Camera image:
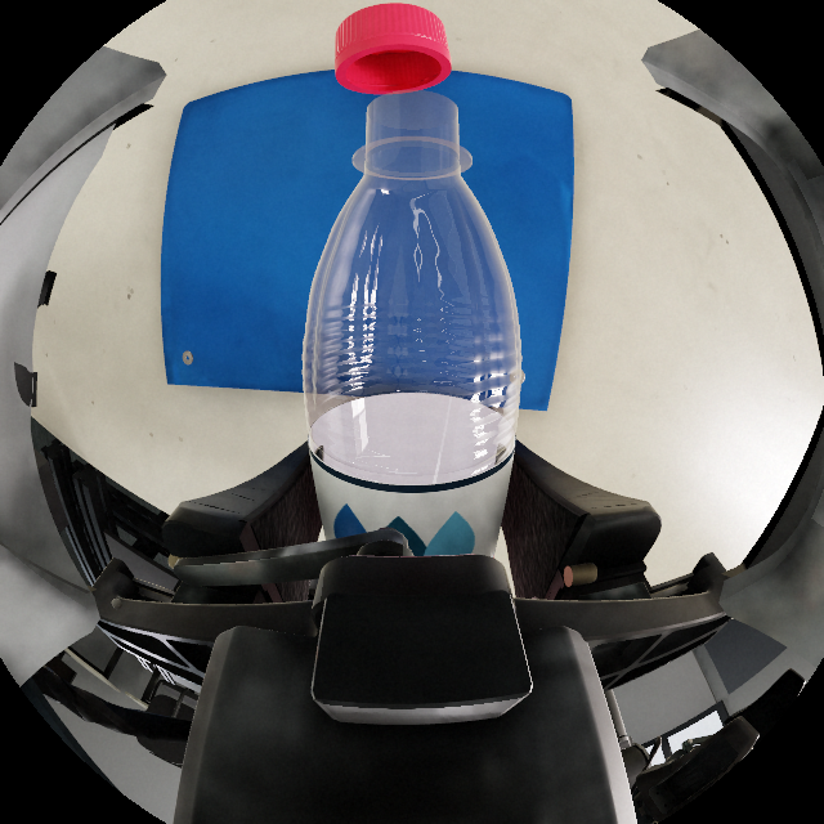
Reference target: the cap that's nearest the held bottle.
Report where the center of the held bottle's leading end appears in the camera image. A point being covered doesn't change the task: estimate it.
(412, 111)
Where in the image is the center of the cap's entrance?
(393, 72)
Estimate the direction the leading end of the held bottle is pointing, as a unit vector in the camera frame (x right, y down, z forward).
[0.00, -0.93, -0.38]
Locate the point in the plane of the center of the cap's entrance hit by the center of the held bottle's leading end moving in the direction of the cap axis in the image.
(409, 76)
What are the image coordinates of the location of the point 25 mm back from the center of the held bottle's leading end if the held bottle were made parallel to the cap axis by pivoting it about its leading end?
(419, 189)
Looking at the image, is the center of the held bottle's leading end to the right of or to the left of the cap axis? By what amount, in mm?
4.2 mm right
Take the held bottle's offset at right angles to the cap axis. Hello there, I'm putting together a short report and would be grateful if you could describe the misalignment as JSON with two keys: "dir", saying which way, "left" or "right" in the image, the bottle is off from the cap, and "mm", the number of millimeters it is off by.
{"dir": "right", "mm": 4.2}
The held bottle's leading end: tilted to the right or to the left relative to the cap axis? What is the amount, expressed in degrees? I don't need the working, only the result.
4 deg right
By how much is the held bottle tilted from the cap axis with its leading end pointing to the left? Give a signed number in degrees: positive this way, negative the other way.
-4
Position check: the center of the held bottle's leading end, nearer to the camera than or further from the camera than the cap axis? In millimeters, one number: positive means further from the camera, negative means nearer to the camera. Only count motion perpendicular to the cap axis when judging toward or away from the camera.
+3.5
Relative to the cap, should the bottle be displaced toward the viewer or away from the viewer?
Toward the viewer
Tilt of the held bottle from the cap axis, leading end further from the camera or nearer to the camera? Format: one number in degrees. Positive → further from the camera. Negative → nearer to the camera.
+6
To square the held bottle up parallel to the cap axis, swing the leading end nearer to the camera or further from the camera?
Nearer
